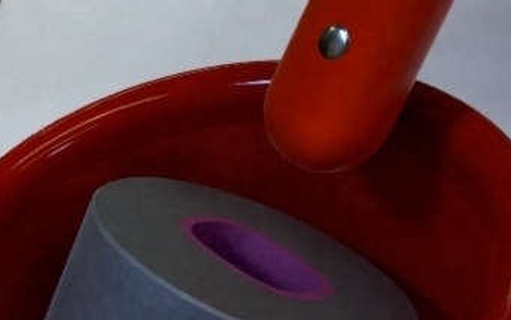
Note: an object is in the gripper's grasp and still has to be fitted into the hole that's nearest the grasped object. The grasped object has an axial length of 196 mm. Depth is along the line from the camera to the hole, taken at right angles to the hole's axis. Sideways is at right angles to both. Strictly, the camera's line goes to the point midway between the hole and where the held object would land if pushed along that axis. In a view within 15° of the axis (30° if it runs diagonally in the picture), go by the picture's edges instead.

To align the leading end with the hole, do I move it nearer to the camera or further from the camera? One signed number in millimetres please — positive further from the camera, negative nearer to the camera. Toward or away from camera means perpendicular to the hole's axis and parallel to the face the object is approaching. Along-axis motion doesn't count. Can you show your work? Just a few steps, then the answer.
Leading end at x=300, y=166, hole at x=255, y=255
Gap along the axis ≈ 14.6 mm
Pushed straight in, it lands at x=257, y=252
Its miss has a component of 4.1 px further from the camera
Scale that way ≈ 2.17 px/mm
Offset = 4.1 / 2.17 = 1.9 mm
Answer: -1.9
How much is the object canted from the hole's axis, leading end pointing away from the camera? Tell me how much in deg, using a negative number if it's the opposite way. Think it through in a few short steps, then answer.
If it were straight, the object would be seen about 76° from end-on
It's seen about 76° from end-on
Its back end leans 76 - 76 = 0°
Answer: 0
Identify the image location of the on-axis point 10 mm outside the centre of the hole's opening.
x=284, y=197
